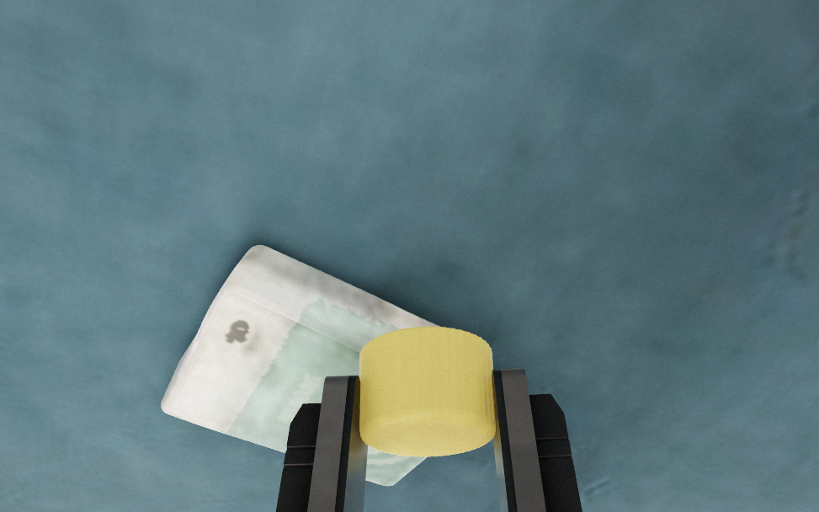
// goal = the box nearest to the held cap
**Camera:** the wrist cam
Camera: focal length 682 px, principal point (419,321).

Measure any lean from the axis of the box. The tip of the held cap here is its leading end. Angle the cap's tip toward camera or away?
away

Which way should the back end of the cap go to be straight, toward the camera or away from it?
Toward the camera, by 20.0°.

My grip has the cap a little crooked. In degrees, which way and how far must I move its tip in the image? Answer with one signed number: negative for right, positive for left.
-2.4°

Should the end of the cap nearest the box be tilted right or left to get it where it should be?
right

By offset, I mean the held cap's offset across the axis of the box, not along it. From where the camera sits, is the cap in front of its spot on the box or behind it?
in front

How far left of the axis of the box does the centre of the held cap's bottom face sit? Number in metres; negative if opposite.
-0.0246

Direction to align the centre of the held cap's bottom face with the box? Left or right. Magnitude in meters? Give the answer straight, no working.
left, 0.0246 m
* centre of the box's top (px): (321,408)
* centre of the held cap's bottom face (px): (425,355)
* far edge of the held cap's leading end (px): (419,380)
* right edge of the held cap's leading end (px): (490,356)
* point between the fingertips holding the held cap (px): (427,420)
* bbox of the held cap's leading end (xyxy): [359, 325, 491, 380]
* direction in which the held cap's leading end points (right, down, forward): [-0.02, -0.89, 0.45]
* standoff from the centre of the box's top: 0.0077 m
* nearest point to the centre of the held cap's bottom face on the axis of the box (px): (318,431)
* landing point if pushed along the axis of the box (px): (425,331)
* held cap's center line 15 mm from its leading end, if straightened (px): (427,406)
